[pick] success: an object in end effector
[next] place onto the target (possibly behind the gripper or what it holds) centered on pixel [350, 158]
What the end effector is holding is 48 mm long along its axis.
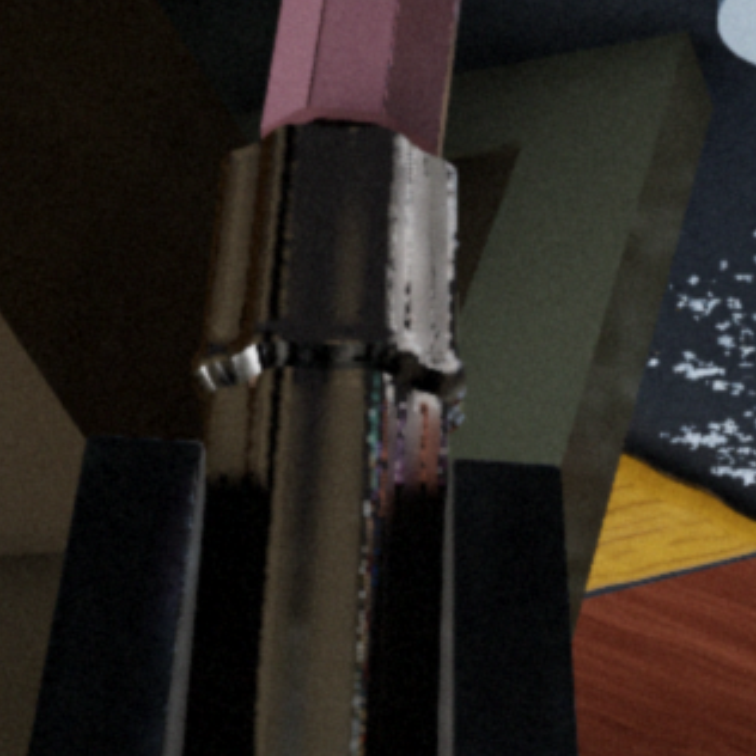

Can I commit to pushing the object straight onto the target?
No. Tilt the object's tail end 5° left, pivoting on its leading end. Shift the object 3.8 mm away from the camera. Then slide it straight on.
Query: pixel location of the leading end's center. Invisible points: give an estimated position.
(339, 188)
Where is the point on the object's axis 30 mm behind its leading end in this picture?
(320, 604)
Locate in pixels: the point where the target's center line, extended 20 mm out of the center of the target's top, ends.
(313, 411)
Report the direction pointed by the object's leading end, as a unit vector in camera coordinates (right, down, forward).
[0.01, -0.93, 0.37]
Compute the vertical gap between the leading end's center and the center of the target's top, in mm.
4.8 mm
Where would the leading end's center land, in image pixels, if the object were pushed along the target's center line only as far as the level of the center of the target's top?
(348, 129)
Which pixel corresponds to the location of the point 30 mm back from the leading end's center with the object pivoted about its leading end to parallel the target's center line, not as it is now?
(278, 602)
